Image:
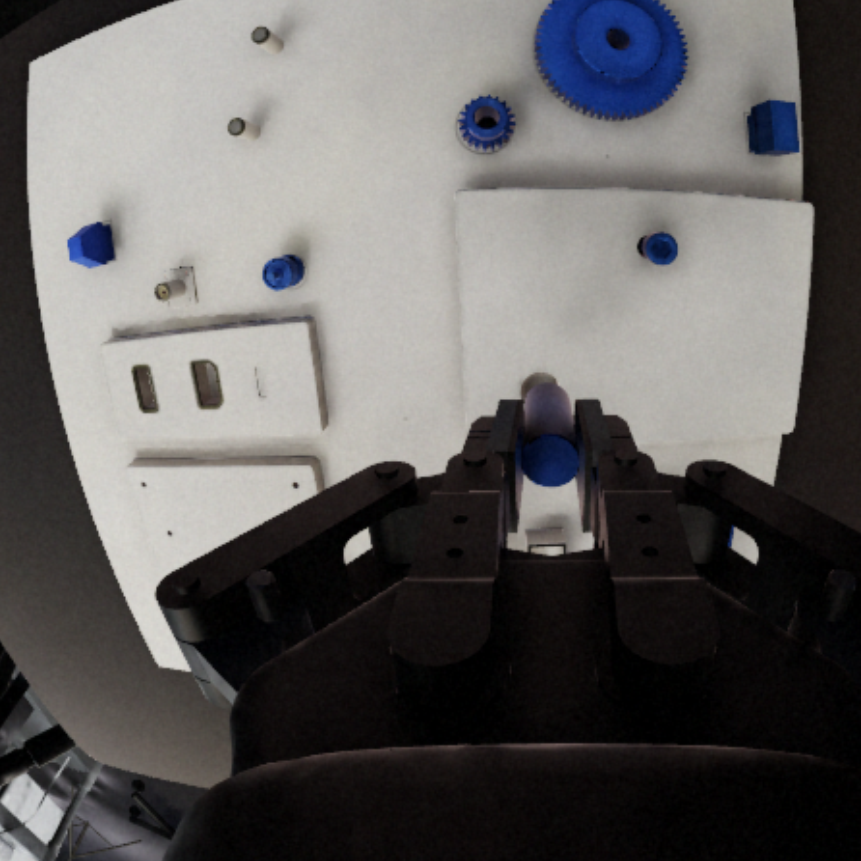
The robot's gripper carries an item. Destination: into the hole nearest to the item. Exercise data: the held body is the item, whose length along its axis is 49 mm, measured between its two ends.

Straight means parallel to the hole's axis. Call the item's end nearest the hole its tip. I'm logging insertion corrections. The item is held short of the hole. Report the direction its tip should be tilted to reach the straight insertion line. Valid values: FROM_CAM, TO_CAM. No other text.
TO_CAM
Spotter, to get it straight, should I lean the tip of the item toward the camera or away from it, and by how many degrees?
Toward the camera, 2°
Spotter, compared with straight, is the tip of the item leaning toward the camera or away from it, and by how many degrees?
Away from the camera, 2°
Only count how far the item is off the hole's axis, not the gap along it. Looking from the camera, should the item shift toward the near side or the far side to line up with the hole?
Far side
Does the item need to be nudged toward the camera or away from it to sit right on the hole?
Away from it
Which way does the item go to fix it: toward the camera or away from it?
Away from the camera, 6.1 mm.
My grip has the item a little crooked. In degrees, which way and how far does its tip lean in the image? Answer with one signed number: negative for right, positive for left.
-4°
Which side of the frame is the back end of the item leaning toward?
Left
